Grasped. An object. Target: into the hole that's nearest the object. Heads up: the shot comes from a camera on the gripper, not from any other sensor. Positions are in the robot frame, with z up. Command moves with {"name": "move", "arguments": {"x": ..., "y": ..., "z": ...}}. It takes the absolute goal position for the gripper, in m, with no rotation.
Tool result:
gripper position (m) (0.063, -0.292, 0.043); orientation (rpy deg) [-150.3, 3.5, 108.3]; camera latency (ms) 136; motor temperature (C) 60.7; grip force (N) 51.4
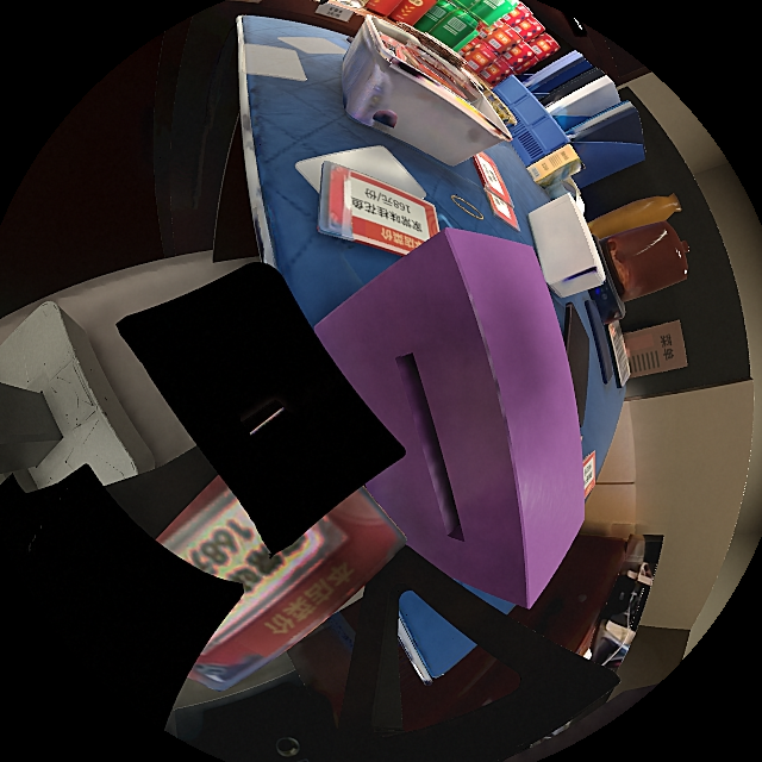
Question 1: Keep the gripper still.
{"name": "move", "arguments": {"x": 0.063, "y": -0.292, "z": 0.043}}
